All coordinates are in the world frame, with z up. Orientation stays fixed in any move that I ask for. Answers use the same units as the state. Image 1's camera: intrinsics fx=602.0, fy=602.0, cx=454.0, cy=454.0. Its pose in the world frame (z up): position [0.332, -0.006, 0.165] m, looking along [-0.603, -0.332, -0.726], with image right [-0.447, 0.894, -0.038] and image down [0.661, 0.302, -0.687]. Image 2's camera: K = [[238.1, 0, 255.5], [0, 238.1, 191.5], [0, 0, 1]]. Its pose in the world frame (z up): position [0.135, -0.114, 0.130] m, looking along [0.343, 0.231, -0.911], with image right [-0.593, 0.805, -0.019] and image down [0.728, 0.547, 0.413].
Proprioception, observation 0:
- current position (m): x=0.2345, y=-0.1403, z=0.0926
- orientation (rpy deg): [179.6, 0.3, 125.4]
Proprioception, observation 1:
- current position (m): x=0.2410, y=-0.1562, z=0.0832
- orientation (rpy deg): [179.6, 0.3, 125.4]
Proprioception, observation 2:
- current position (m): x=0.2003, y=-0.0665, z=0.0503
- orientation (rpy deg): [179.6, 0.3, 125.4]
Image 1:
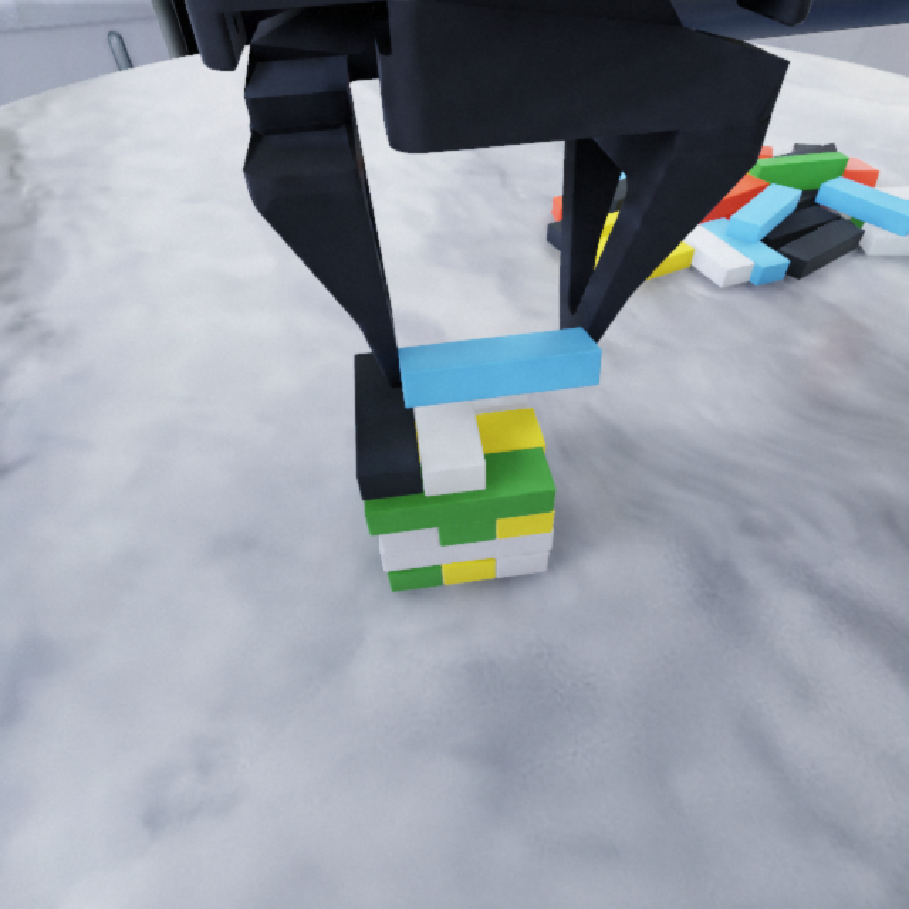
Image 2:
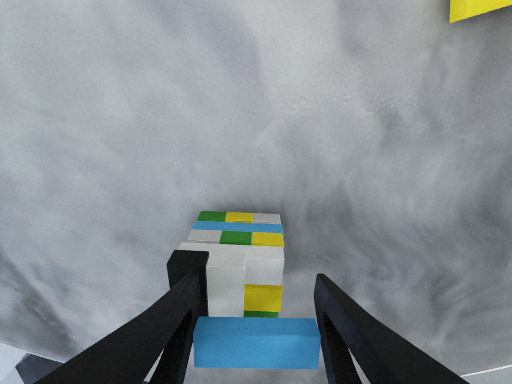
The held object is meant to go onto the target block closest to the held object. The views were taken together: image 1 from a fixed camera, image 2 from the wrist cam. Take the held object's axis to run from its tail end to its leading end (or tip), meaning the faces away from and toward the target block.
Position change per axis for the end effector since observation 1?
x=-0.0407, y=0.0897, z=-0.0329

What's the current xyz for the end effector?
x=0.2003, y=-0.0665, z=0.0503

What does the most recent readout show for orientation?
[179.6, 0.3, 125.4]

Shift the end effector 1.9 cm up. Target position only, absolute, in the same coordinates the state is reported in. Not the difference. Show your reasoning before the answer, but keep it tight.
Now at x=0.2003, y=-0.0665, z=0.0503
Move by x=0.0000, y=0.0000, z=0.0190
x: 0.2003 + 0.0000 = 0.2003
y: -0.0665 + 0.0000 = -0.0665
z: 0.0503 + 0.0190 = 0.0693
Answer: x=0.2003, y=-0.0665, z=0.0693
